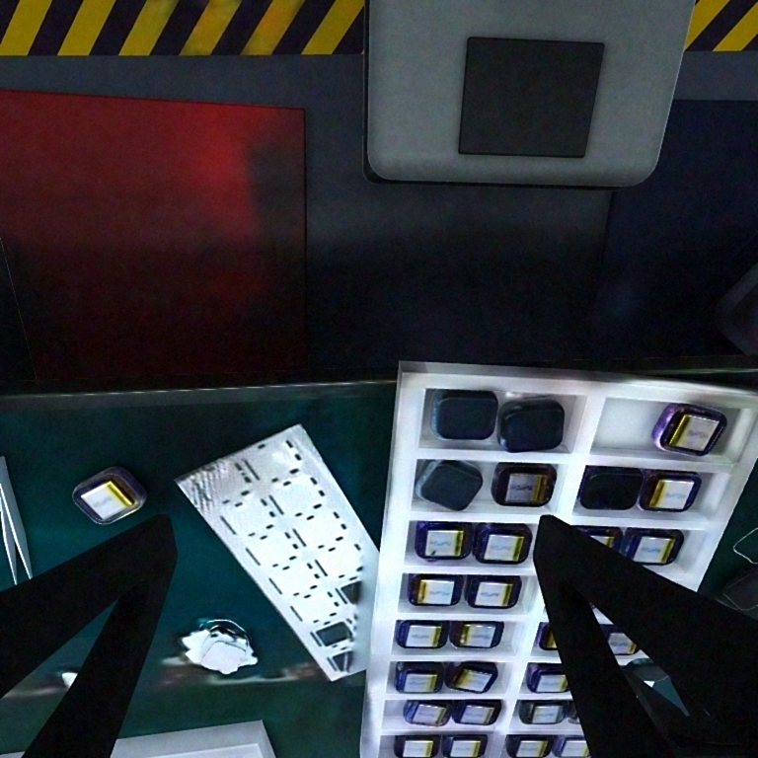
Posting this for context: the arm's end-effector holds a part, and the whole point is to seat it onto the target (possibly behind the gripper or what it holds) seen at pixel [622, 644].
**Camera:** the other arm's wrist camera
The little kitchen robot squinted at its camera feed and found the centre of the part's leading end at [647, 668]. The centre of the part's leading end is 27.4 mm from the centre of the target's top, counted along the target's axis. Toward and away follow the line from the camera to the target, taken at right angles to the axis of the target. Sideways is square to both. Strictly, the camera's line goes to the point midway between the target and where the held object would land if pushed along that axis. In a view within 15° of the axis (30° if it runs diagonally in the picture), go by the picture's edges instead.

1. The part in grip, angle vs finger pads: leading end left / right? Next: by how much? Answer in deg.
Can't tell exactly from this view: somewhere between 37.0 degrees left and 13.0 degrees right. I'd look again from closer, or from another side.

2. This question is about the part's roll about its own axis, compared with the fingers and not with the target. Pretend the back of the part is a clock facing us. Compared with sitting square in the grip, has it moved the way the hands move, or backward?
It has moved the way the hands move, 8.0°.

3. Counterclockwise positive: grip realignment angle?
+8.0°

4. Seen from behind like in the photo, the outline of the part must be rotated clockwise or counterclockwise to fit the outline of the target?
counterclockwise

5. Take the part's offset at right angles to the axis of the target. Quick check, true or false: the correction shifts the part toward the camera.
False

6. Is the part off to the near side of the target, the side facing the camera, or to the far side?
near

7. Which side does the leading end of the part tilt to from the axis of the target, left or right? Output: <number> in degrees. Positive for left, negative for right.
-7.8

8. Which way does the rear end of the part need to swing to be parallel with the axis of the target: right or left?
Right

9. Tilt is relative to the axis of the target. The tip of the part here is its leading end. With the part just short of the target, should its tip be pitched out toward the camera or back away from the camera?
Back away from the camera

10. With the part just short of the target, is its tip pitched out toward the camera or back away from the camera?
Out toward the camera
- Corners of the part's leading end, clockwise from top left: [612, 676], [634, 657], [684, 659], [659, 678]
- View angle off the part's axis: 71.9 degrees
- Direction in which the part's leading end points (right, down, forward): [-0.03, -0.59, 0.80]
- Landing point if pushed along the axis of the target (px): [629, 639]
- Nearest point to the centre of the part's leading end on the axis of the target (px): [639, 673]
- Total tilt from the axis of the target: 13.7 degrees
